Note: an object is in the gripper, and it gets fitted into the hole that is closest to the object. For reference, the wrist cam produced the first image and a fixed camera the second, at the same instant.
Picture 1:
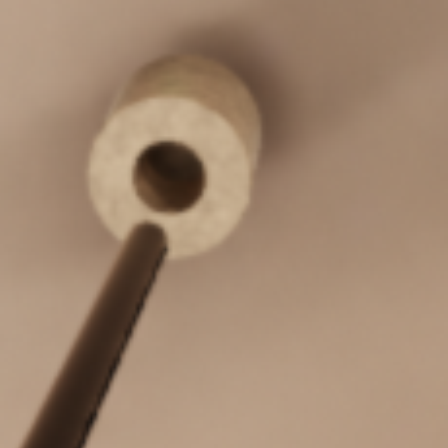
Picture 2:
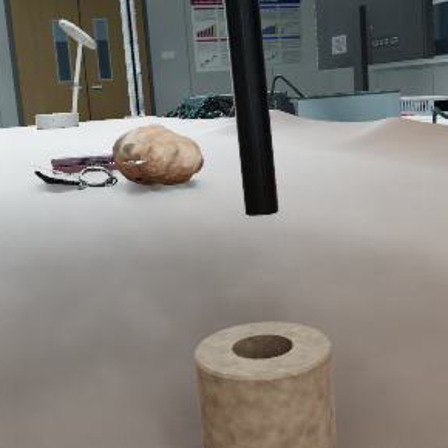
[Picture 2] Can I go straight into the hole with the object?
Yes. It's lined up and straight, so guide it straight in.
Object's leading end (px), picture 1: [147, 242]
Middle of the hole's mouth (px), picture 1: [168, 177]
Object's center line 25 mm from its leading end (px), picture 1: [119, 303]
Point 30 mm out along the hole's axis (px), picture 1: [146, 243]
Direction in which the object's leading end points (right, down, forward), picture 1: [0.15, -0.04, 0.99]
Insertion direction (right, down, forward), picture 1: [0.12, -0.06, 0.99]
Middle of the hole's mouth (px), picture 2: [262, 346]
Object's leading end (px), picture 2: [262, 212]
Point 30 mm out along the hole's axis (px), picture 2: [250, 181]
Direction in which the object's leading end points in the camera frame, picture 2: [0.10, 0.98, 0.17]
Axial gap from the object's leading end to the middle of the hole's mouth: 0.0246 m
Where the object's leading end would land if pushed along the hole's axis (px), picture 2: [271, 347]
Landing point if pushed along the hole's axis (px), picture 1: [166, 188]
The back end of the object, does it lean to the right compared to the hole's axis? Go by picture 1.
No
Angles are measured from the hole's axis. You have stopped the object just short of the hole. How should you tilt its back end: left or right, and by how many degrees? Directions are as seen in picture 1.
Right, 2°
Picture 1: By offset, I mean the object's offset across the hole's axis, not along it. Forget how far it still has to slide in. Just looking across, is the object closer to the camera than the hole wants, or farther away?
farther away
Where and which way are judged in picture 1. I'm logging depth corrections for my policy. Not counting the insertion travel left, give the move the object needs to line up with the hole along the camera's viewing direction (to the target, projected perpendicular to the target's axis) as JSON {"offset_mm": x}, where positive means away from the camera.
{"offset_mm": -1.7}
